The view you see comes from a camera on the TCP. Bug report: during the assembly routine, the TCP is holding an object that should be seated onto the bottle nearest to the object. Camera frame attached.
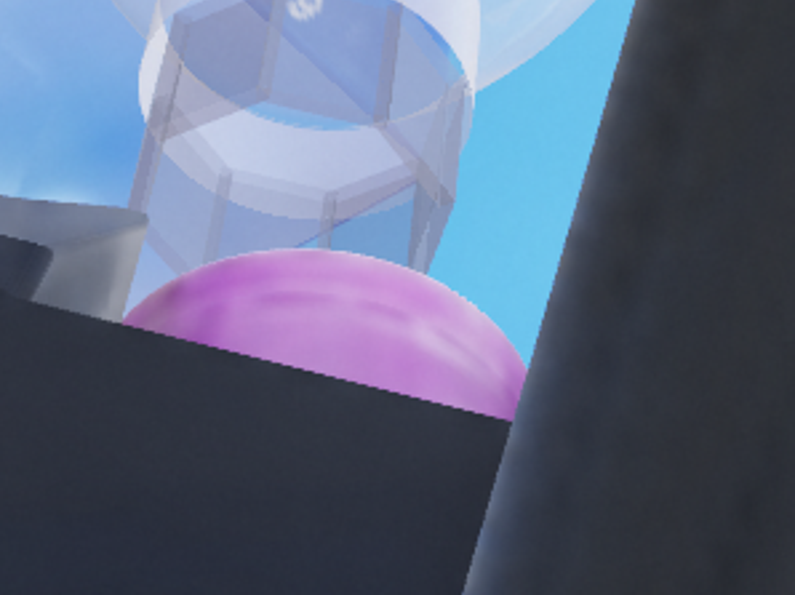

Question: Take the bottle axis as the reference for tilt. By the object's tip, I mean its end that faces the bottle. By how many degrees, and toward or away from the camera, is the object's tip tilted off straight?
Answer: 5 degrees, away from the camera.
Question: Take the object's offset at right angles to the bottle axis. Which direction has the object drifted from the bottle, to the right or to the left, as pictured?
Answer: It has drifted to the right.
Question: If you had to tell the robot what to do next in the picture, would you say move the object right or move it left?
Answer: I'd say move it left.
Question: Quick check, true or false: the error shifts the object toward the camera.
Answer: True
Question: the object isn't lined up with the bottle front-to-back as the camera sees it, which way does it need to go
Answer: back, away from the camera
